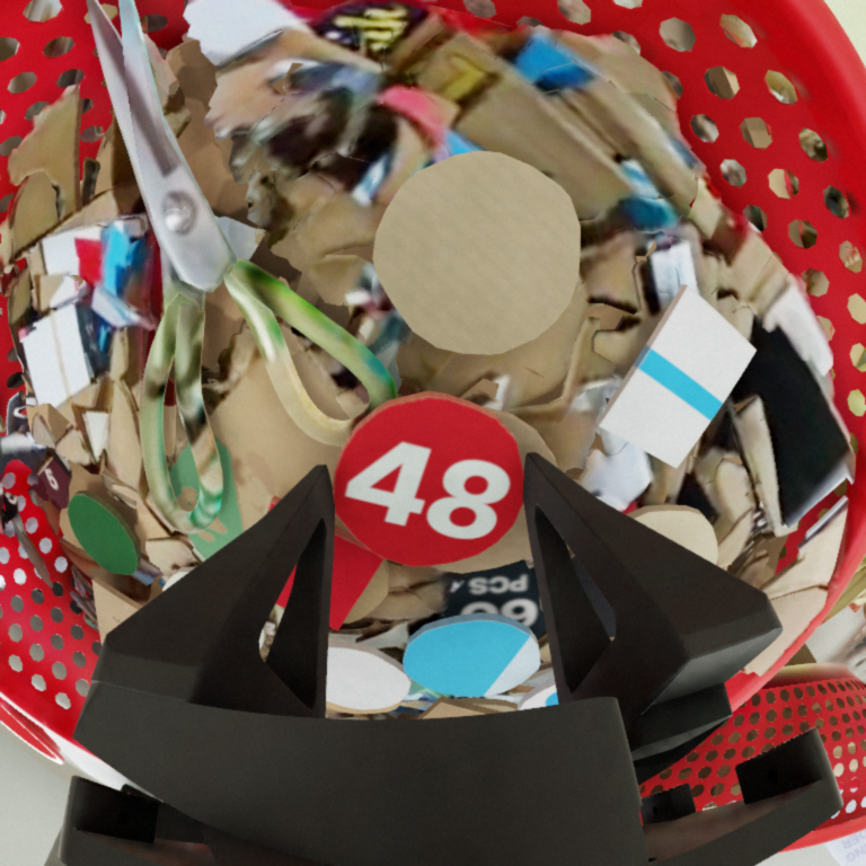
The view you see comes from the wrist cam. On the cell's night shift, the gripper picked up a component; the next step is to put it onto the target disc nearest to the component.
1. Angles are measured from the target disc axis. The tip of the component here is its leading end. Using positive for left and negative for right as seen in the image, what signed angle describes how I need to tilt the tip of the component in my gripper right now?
-6°
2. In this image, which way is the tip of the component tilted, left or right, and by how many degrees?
Left, 6 degrees
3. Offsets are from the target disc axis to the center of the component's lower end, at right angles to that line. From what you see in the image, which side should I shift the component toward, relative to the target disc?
The right
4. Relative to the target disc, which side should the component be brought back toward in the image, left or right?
Right
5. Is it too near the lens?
Yes
